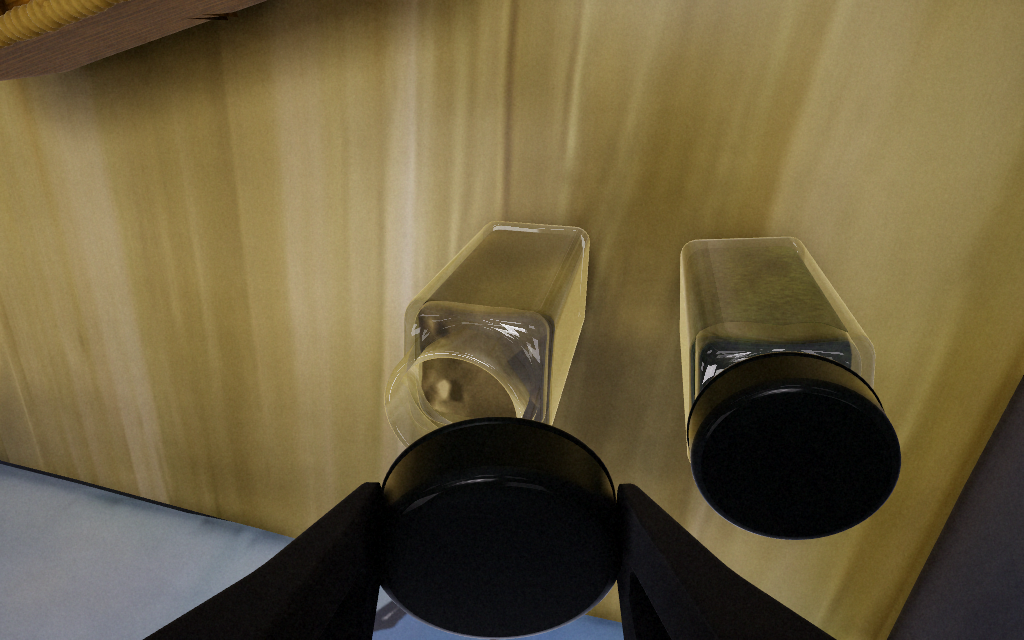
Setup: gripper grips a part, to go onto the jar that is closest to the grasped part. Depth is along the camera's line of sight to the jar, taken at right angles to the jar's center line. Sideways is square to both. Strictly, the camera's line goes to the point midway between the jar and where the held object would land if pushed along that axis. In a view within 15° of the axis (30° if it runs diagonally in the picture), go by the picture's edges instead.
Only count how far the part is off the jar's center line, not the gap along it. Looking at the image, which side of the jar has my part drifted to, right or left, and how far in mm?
Right, 16.7 mm

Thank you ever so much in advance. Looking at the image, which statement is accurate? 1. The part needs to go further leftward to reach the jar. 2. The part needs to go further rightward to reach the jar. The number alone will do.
1

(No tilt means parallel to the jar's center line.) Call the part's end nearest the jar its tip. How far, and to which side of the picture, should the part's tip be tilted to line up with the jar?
15° to the right

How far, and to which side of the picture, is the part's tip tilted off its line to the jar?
15° to the left

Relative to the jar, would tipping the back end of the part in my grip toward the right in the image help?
No

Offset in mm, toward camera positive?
12.5 mm

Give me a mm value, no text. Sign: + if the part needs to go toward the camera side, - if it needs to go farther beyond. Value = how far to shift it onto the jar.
-12.5

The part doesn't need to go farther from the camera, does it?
Yes, it does.
